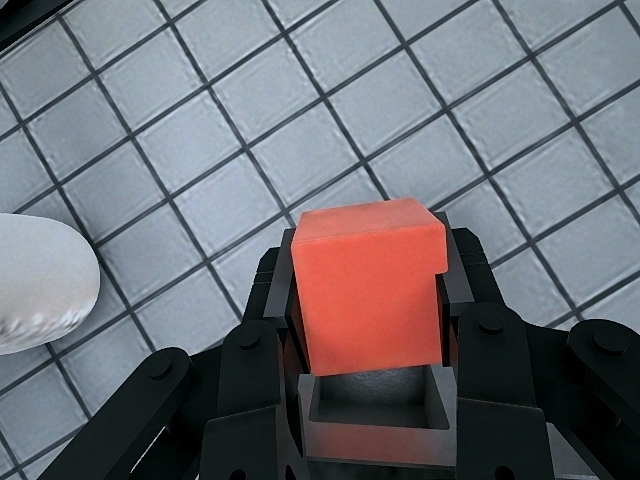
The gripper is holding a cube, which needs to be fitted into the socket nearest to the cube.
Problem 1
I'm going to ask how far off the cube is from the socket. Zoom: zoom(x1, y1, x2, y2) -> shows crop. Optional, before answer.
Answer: zoom(220, 120, 580, 480)
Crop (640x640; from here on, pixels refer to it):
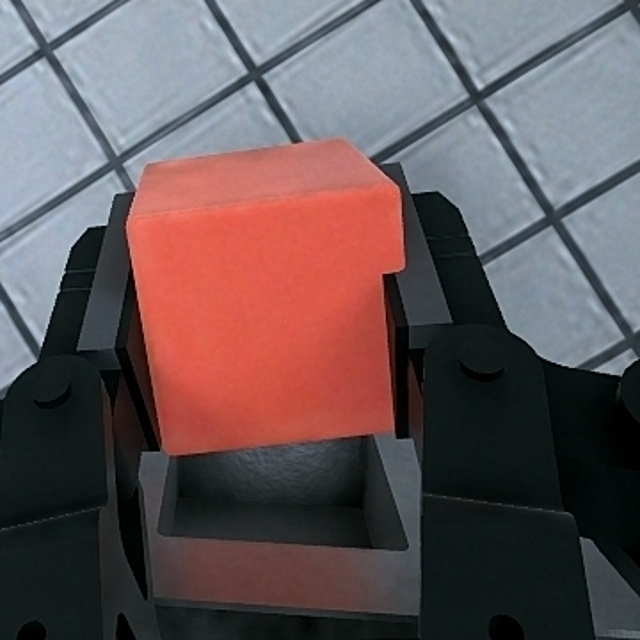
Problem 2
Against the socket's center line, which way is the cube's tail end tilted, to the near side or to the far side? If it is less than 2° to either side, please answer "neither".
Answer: near side
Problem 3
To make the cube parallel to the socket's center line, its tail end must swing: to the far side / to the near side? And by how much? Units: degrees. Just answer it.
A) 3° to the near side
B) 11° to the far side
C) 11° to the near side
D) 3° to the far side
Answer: D
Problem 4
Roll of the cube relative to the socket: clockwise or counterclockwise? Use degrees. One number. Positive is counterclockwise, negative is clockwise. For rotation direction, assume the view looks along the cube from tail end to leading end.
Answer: 3
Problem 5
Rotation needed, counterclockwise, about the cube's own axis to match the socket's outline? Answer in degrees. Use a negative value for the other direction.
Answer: -3
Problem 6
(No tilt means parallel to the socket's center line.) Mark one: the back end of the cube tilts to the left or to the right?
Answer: left
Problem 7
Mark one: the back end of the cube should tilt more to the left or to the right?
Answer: right
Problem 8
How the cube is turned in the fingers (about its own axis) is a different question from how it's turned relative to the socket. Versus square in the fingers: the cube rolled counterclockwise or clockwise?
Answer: counterclockwise
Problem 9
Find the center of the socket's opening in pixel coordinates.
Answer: (276, 471)
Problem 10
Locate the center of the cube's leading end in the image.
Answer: (276, 384)
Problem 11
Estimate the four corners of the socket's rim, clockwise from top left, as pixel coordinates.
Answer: (177, 412), (369, 421), (411, 551), (155, 535)
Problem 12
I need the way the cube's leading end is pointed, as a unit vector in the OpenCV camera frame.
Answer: [0.14, 0.95, 0.27]
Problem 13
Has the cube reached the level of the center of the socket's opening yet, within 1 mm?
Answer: no
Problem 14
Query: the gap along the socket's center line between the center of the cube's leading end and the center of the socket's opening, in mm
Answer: 16
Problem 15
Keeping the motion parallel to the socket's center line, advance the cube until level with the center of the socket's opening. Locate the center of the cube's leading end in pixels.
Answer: (272, 471)
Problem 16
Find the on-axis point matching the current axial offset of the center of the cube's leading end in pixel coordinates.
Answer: (279, 383)
